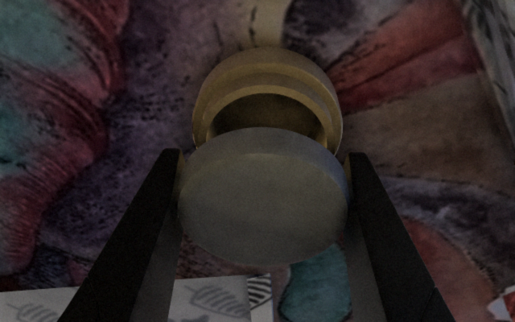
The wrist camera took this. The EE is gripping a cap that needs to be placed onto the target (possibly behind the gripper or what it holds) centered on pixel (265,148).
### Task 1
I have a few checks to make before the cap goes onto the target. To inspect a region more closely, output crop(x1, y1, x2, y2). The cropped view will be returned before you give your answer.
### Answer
crop(110, 12, 420, 322)
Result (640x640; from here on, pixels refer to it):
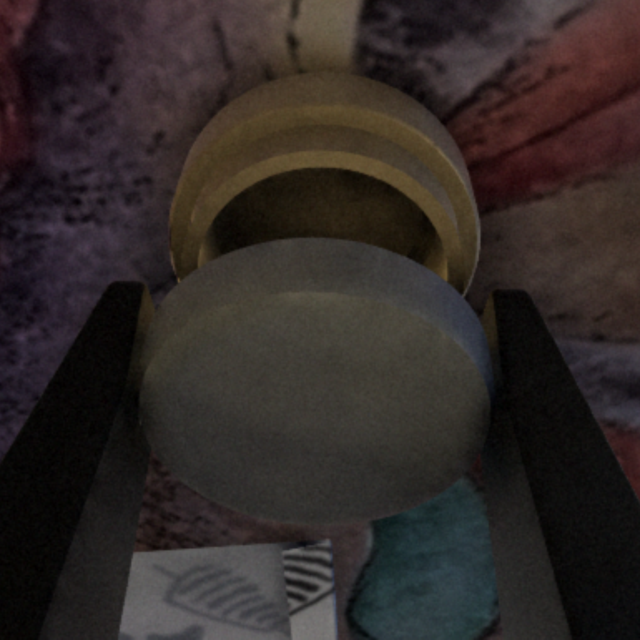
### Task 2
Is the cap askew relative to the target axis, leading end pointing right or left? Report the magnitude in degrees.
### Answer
0.0°
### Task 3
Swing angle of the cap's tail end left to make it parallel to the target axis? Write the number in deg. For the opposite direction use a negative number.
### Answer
0.0
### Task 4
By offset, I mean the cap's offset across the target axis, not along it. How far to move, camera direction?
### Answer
6.6 mm toward the camera.
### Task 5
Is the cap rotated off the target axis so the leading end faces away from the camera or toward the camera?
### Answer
Toward
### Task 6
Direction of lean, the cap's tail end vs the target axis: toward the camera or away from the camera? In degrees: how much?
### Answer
8.0° away
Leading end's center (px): x=316, y=369
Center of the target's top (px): x=321, y=280
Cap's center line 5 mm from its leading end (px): x=314, y=401
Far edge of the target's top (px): x=316, y=391
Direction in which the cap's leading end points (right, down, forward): [0.04, -0.67, 0.74]
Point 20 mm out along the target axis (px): x=317, y=387
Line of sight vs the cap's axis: 46.0°
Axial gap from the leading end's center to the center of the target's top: 8.6 mm
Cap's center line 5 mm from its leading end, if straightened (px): x=314, y=397
